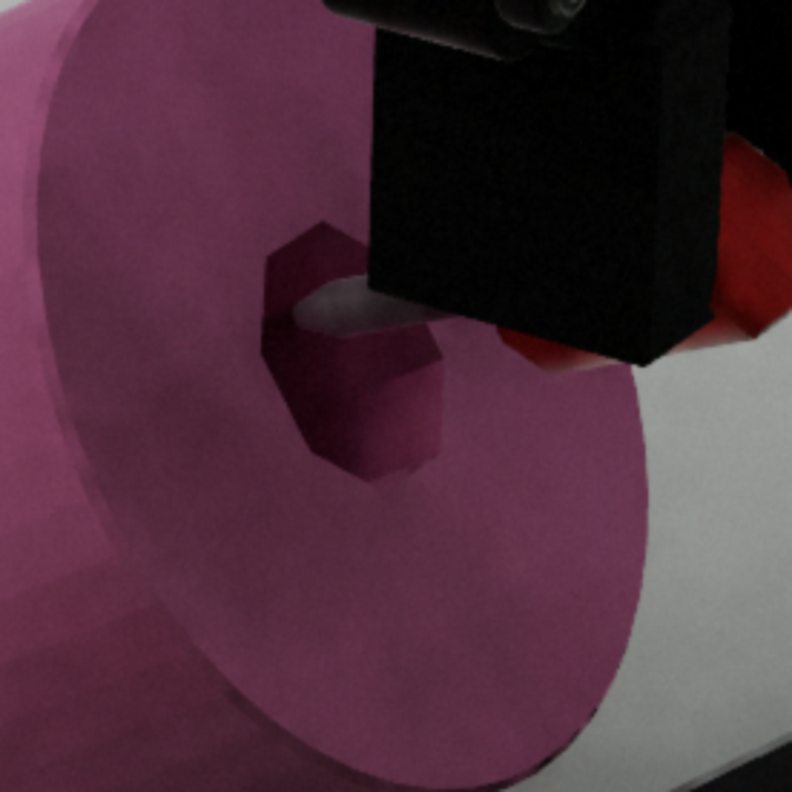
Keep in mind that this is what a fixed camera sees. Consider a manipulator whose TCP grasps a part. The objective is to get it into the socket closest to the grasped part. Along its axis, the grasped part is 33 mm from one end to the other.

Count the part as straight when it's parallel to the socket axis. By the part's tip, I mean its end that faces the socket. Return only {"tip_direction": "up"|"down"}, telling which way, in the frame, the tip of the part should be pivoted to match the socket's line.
{"tip_direction": "down"}

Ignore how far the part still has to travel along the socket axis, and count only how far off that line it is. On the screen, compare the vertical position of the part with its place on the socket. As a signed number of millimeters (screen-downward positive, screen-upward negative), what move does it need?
+3 mm

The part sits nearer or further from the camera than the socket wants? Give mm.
Nearer, 8 mm.

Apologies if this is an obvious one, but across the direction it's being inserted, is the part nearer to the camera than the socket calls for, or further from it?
nearer
